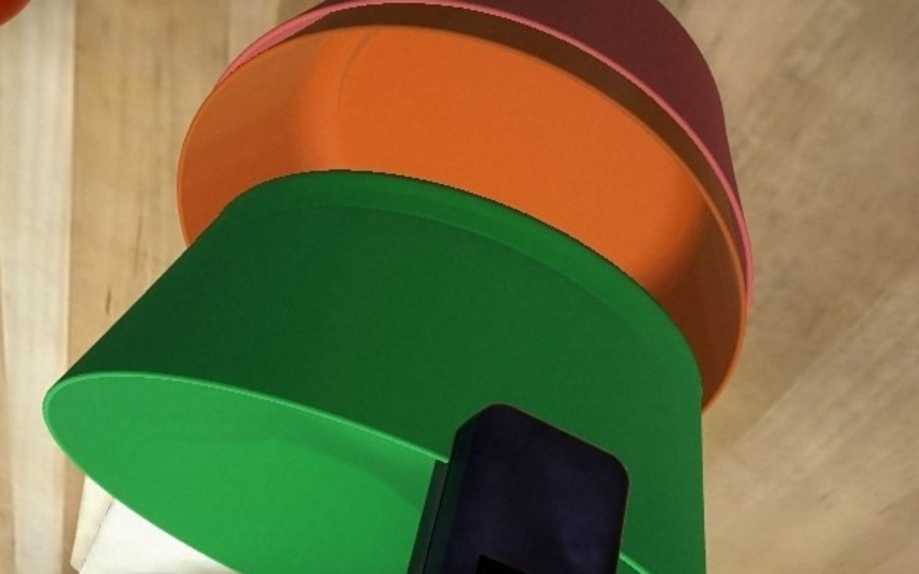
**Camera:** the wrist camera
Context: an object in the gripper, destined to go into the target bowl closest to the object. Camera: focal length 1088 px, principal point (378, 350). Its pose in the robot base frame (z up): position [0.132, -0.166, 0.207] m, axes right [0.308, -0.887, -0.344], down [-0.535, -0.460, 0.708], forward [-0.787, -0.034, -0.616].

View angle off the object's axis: 63°
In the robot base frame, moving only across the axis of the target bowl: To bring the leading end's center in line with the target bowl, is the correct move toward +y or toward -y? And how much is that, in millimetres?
+y, 4.2 mm
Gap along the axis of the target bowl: 14.6 mm
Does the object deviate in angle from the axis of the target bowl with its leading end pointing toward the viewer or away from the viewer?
Toward
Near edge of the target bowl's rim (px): (539, 61)
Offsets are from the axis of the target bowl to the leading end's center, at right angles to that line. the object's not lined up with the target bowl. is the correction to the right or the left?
to the left
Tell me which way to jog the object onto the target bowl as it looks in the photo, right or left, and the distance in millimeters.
Left, 4.8 millimeters
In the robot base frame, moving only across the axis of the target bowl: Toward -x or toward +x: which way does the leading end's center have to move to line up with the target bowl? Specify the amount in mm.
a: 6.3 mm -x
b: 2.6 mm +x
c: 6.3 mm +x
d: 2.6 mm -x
a
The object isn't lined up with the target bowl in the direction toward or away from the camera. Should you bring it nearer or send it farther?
Farther
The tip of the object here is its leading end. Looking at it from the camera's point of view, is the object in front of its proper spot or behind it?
front
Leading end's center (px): (449, 328)
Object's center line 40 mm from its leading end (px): (375, 515)
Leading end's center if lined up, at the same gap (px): (419, 335)
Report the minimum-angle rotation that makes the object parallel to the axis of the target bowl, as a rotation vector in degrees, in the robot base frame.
[-3, 14, 0]
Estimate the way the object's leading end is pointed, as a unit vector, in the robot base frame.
[0.23, 0.06, -0.97]
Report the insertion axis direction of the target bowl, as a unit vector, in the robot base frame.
[0.00, 0.00, -1.00]
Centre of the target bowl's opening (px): (442, 285)
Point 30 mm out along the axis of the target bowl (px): (393, 392)
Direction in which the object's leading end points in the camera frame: [0.36, -0.84, 0.41]
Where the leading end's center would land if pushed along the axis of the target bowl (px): (471, 277)
